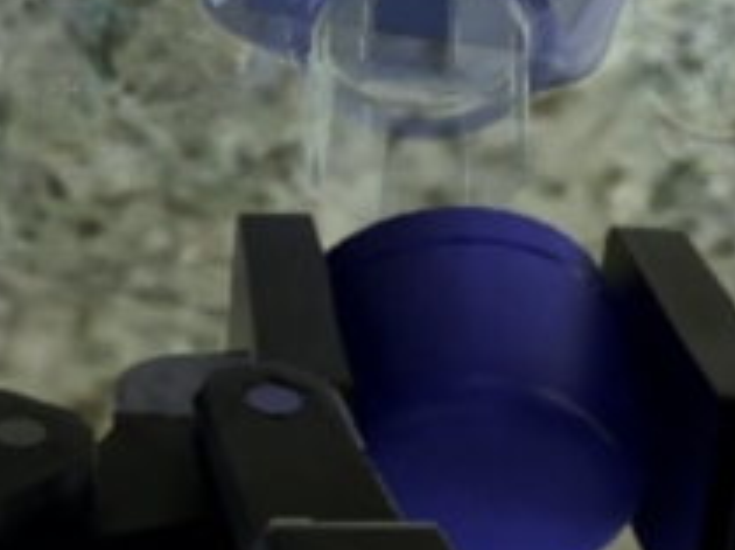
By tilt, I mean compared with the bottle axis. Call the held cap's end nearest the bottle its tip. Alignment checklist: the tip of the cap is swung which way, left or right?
left
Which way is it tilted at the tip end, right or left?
left
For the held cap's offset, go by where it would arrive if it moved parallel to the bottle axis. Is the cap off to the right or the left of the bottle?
It's off to the right.
